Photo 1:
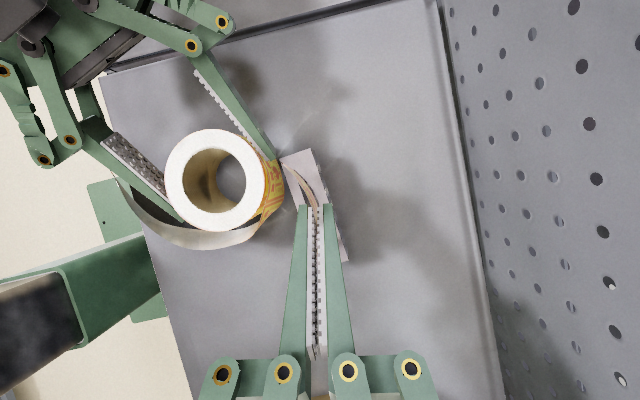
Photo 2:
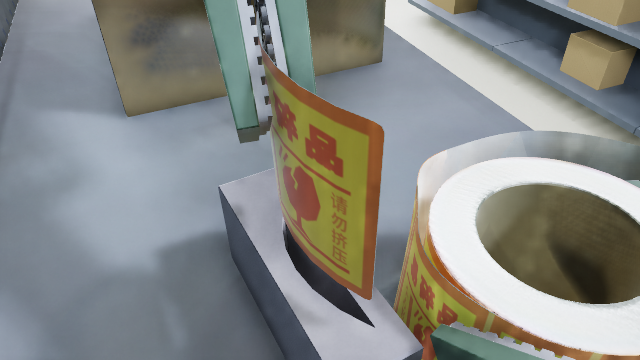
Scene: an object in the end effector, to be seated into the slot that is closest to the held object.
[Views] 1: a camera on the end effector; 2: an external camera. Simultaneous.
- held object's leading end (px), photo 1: (311, 205)
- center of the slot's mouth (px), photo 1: (312, 203)
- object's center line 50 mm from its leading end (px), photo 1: (305, 210)
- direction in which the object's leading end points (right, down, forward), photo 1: [0.03, -0.03, 1.00]
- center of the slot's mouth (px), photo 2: (309, 263)
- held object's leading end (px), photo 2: (307, 234)
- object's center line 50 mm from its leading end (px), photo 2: (293, 70)
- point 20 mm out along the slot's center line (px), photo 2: (307, 210)
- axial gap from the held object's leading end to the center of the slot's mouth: 12 mm
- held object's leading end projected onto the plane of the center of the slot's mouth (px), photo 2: (308, 264)
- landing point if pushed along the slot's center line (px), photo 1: (312, 202)

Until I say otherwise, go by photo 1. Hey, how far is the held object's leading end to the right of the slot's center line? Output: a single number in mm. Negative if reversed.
0

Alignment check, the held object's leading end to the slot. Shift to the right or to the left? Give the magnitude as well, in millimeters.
0 mm

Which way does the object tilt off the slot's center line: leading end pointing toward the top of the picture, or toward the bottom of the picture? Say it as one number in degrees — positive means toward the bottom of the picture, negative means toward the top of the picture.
5.1

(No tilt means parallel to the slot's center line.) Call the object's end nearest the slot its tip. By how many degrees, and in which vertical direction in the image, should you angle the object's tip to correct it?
5.1° up

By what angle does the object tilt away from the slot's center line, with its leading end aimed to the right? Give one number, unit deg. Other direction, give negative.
-1.6

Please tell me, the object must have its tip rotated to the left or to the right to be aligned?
To the right.

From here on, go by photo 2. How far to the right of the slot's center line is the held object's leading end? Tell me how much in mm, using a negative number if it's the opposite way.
0
